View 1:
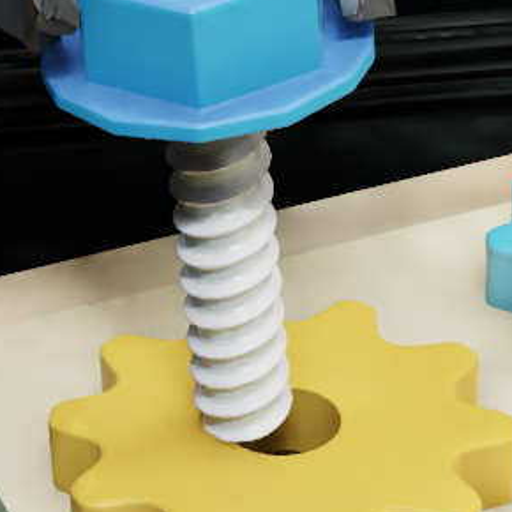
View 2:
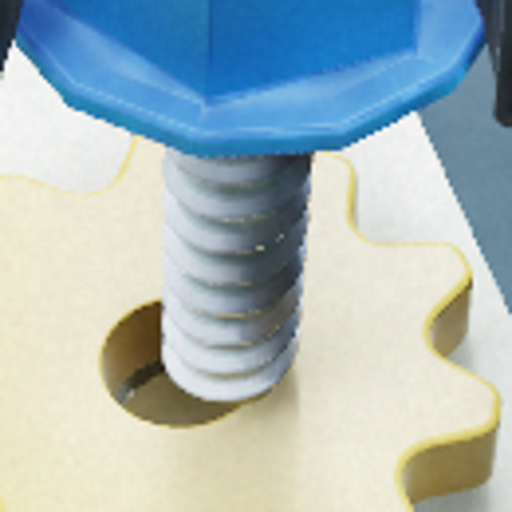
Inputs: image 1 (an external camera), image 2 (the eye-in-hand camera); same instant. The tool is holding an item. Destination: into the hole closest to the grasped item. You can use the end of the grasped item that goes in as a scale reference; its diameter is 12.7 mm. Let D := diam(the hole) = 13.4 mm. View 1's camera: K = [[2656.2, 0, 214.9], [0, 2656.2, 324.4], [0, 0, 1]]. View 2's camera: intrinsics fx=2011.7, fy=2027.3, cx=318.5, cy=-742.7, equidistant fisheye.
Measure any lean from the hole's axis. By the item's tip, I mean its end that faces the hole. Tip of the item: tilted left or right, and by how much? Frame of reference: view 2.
Left by 3°
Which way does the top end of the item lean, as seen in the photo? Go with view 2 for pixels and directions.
Right
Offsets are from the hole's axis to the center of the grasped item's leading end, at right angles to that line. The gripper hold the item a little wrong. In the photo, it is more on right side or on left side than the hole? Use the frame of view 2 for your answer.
Right side
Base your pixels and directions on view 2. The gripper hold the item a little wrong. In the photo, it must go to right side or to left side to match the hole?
Left side
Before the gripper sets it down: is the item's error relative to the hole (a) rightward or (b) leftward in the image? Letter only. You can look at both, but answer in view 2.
a
